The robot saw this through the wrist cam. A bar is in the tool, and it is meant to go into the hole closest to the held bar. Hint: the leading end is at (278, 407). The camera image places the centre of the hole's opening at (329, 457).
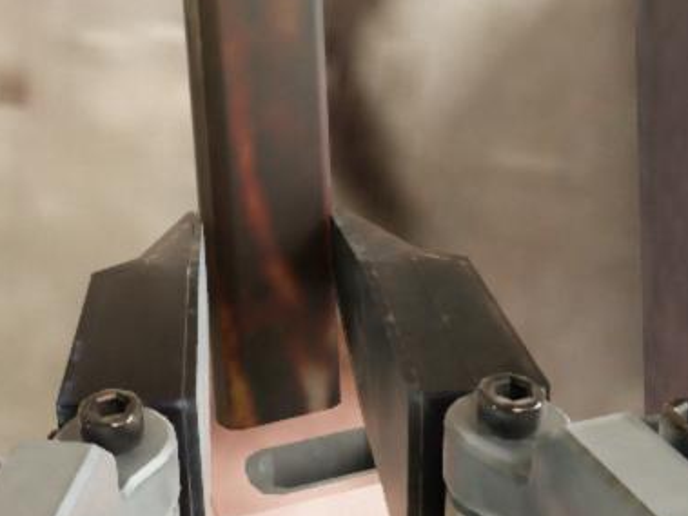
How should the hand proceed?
Swing the bar's back end 5° towards the camera, pivoting on its leading end. Twist it 6° clockwise, as seen from its back end. Shift the bar 7 mm right and 6 mm towards the camera. Then push it straight in.
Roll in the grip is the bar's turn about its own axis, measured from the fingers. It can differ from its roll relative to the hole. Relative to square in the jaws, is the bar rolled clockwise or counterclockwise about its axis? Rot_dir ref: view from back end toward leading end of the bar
Counterclockwise
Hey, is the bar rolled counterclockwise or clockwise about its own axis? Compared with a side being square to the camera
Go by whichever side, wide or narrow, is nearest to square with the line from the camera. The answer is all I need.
Counterclockwise
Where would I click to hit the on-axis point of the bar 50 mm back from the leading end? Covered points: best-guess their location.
(258, 83)
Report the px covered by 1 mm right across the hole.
6.8
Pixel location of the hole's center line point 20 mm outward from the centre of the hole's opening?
(324, 336)
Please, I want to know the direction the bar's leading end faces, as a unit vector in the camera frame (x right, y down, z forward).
[0.07, 0.98, 0.20]
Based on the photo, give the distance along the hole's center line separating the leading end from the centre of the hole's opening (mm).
4 mm
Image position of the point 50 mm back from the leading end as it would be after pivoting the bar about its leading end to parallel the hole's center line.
(259, 90)
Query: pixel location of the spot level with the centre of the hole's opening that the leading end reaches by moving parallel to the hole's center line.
(279, 432)
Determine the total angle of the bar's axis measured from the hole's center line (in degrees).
5°
